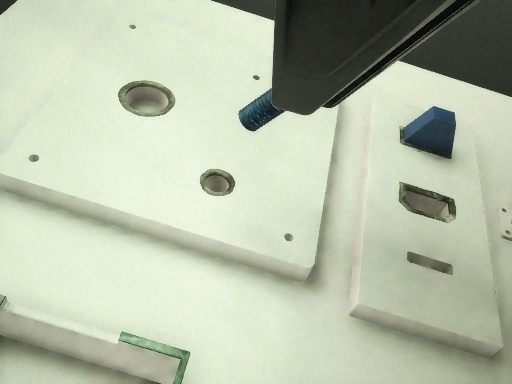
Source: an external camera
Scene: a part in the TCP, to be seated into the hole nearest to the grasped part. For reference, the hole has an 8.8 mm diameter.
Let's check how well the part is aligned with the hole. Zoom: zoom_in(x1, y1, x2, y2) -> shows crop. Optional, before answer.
zoom_in(140, 70, 310, 240)
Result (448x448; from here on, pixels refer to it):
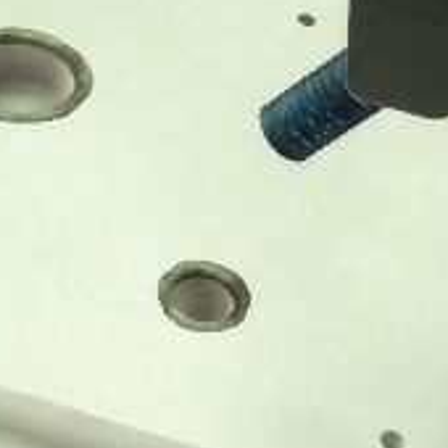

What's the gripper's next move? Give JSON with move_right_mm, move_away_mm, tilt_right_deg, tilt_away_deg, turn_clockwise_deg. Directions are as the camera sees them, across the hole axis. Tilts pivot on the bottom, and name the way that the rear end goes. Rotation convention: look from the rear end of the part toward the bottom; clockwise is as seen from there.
{"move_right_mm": -4.6, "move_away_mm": 0.7, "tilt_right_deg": -32, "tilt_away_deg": 3, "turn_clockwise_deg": 0}
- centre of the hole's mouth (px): (203, 297)
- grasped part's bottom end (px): (284, 133)
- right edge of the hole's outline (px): (235, 305)
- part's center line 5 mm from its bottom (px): (313, 112)
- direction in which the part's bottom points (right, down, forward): [-0.69, 0.38, 0.62]
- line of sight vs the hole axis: 42 degrees
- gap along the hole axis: 32.3 mm
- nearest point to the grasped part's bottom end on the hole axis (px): (247, 119)
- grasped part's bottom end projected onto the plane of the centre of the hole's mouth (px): (235, 309)
